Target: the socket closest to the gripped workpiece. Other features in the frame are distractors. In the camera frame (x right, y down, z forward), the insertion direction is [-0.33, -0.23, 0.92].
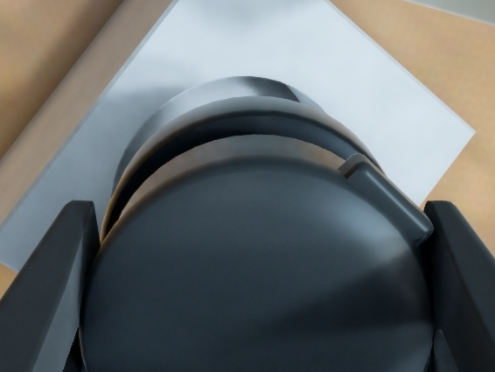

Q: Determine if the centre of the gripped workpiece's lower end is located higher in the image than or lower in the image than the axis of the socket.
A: higher
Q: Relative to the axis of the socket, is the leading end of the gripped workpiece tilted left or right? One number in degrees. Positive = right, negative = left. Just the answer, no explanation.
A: +16.5
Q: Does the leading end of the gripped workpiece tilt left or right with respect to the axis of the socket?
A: right
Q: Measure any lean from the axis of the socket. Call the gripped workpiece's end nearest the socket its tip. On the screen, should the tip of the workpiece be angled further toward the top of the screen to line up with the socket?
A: Yes
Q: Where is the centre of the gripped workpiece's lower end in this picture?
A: [252, 230]
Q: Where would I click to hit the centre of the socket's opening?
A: [235, 195]
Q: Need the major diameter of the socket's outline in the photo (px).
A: 249
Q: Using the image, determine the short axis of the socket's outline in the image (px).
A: 220
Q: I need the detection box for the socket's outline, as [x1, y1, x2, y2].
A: [111, 75, 348, 308]
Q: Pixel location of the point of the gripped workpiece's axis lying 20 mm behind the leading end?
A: [262, 285]
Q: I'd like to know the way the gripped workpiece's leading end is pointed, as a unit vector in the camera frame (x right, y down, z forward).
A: [-0.05, -0.19, 0.98]
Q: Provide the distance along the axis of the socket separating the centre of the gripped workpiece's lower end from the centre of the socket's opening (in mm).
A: 22
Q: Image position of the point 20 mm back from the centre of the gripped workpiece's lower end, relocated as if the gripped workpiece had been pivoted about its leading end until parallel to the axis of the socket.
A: [303, 288]
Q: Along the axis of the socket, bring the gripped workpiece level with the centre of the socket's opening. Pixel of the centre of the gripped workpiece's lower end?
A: [211, 183]
